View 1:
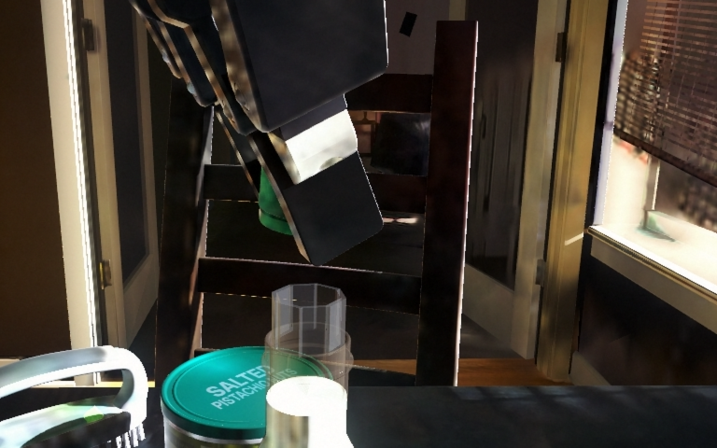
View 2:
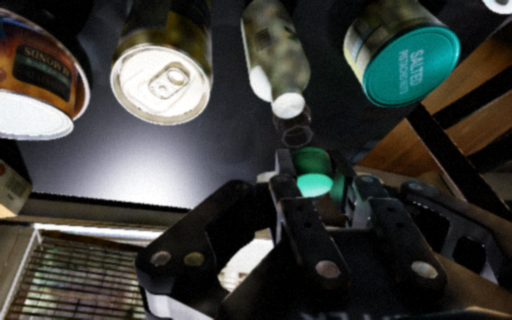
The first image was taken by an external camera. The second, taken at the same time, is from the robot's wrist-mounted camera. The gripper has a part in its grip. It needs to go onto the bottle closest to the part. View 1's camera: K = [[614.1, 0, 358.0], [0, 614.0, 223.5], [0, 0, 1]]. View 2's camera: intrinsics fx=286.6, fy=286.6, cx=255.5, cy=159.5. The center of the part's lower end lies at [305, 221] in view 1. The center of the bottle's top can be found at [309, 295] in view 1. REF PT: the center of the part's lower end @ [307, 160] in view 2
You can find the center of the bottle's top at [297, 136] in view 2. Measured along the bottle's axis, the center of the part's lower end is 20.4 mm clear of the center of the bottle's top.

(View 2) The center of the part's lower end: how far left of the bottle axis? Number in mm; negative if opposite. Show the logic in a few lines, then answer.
Leading end at [307, 160], bottle at [297, 136]
Gap along the axis ≈ 20.4 mm
Pushed straight on, it lands at [300, 136]
Its miss has a component of 3.4 px right
Scale that way ≈ 1.59 px/mm
Offset = 3.4 / 1.59 = 2.1 mm
=> -2.1

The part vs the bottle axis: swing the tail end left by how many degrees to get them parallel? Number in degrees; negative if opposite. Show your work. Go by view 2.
Leading end at [307, 160]
10 mm back along its center line: [309, 174]
If it were straight, that would be at [311, 174]
The difference has a component of 2.0 px left
At about 1.78 px/mm, that's 2.0 / 1.78 = 1.1 mm
Its tail end leans asin(1.1 / 10) = 6° that way, so its leading end points right
=> -6

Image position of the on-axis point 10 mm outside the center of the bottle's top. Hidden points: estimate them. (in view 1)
[309, 260]

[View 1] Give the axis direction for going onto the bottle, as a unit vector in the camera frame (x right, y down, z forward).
[-0.03, 0.97, 0.23]

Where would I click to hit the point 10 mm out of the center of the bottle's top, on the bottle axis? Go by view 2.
[300, 148]

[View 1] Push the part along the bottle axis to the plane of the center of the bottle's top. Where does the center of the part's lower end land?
[304, 293]
